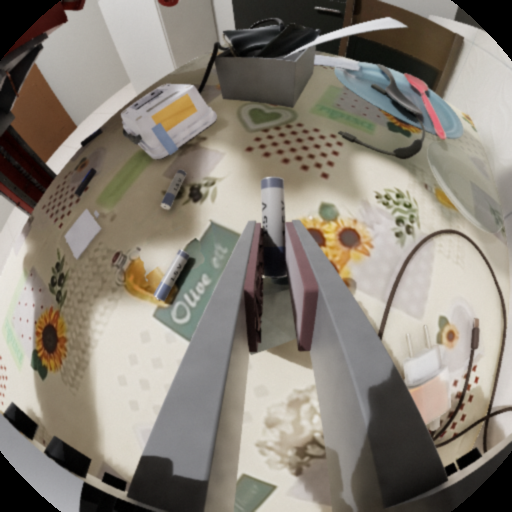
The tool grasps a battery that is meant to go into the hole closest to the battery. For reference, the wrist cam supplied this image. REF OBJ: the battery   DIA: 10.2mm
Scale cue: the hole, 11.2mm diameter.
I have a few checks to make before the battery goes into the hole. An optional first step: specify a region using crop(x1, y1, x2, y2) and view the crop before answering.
crop(210, 190, 340, 320)
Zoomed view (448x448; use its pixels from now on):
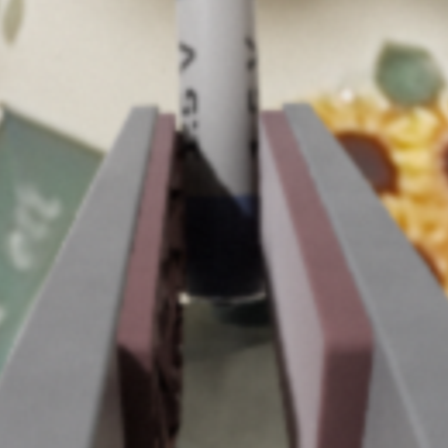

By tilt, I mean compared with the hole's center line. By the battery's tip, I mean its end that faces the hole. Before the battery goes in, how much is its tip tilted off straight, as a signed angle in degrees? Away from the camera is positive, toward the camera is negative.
-8°

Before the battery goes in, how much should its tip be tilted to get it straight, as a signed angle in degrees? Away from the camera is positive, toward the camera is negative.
+8°

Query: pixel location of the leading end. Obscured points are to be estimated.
(225, 306)

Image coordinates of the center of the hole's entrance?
(253, 312)

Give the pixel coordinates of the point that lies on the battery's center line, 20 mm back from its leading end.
(221, 148)

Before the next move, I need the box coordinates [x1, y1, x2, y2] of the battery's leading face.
[185, 300, 265, 313]

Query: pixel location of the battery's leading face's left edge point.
(185, 307)

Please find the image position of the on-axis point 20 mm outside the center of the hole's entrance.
(251, 157)

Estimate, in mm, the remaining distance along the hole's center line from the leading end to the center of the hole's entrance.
1 mm

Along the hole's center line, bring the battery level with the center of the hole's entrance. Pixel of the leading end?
(225, 316)
